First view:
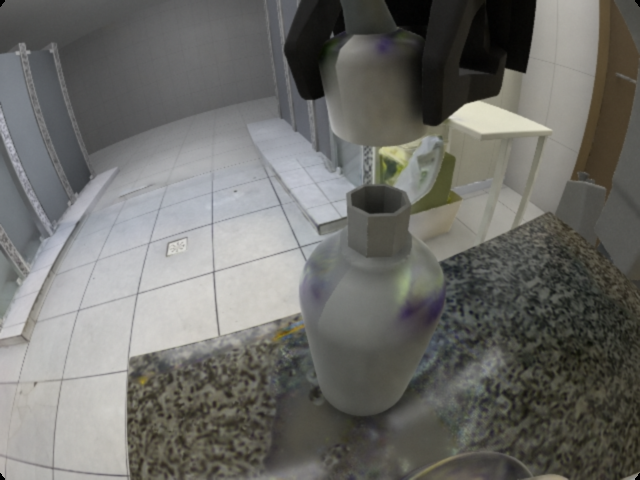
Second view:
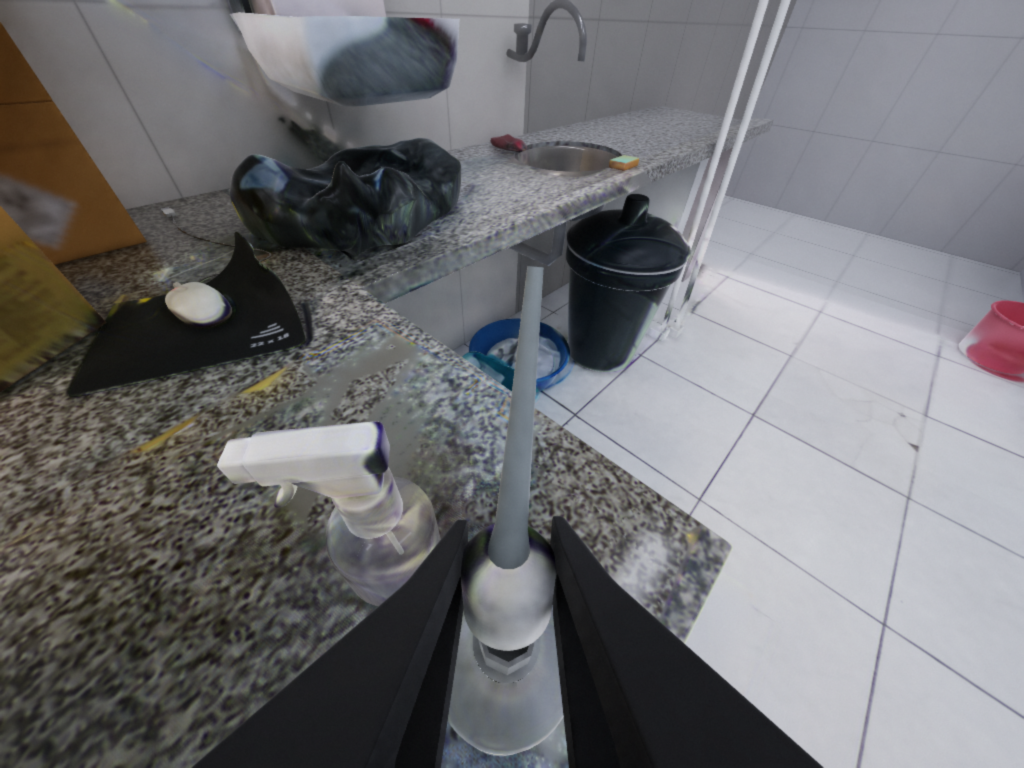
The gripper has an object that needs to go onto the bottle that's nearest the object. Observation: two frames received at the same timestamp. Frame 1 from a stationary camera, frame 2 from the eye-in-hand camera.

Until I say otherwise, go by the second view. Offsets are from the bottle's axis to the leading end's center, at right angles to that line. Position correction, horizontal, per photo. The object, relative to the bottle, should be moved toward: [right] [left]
Right

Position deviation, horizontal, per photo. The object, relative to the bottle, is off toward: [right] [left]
Left

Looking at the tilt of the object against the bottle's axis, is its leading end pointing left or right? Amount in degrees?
1° right

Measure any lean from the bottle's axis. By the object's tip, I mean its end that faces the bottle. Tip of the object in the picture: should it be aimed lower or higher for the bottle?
higher

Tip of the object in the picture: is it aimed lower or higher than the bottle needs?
lower

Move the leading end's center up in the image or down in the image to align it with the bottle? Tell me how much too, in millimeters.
1.7 mm down

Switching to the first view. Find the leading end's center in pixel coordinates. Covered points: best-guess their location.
[380, 119]

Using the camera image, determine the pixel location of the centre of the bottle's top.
[378, 198]

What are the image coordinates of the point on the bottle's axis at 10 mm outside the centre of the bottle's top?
[379, 167]

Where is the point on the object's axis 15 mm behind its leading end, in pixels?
[375, 62]

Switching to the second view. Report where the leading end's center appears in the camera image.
[507, 601]

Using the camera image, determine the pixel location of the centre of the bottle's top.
[507, 629]

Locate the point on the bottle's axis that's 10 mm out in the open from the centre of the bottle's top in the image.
[508, 621]

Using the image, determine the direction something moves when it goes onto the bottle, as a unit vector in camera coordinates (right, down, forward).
[-0.04, 0.71, 0.71]

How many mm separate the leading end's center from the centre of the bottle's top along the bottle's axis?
24.2 mm

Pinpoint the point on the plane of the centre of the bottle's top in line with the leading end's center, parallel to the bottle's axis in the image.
[505, 623]

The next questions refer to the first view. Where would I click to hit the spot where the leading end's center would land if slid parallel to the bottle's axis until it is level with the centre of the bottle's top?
[378, 201]

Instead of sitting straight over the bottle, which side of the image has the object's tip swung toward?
Right
